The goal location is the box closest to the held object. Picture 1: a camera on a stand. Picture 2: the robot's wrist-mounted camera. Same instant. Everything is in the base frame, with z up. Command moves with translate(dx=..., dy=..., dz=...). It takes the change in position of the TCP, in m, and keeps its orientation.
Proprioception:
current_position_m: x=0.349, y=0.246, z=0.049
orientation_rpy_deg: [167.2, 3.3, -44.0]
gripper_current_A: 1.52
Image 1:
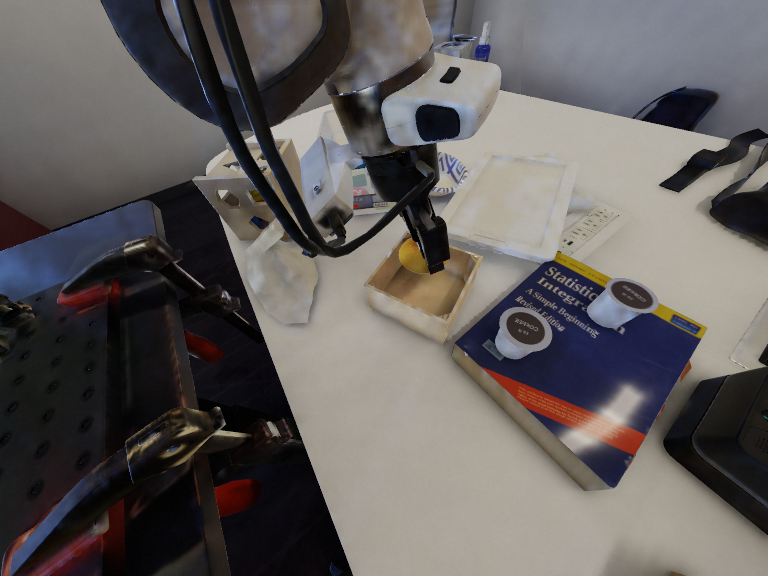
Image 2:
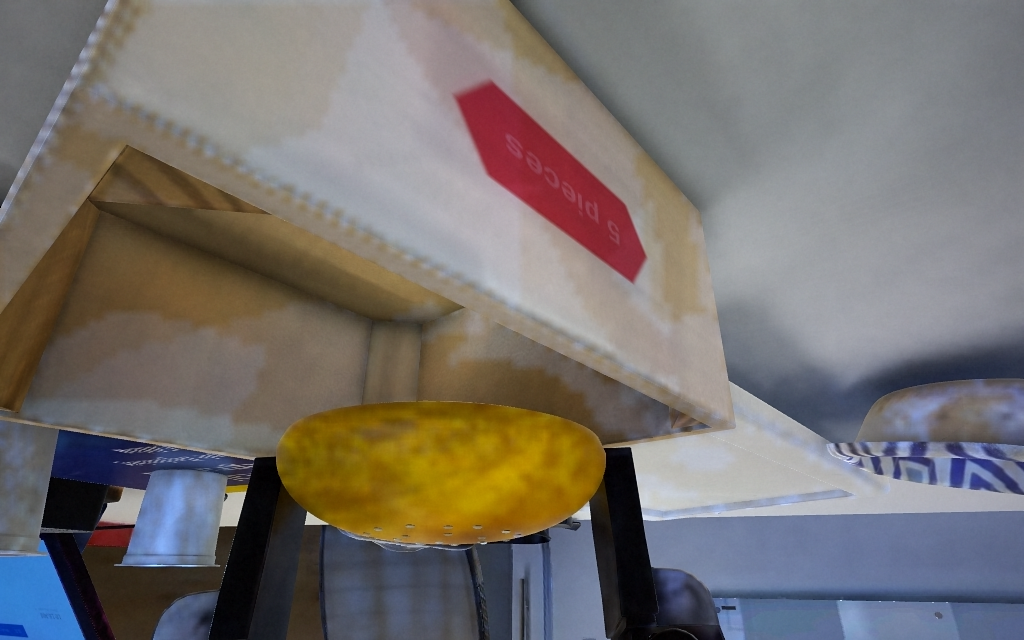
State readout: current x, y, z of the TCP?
x=0.349, y=0.246, z=0.049
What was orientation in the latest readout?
[167.2, 3.3, -44.0]
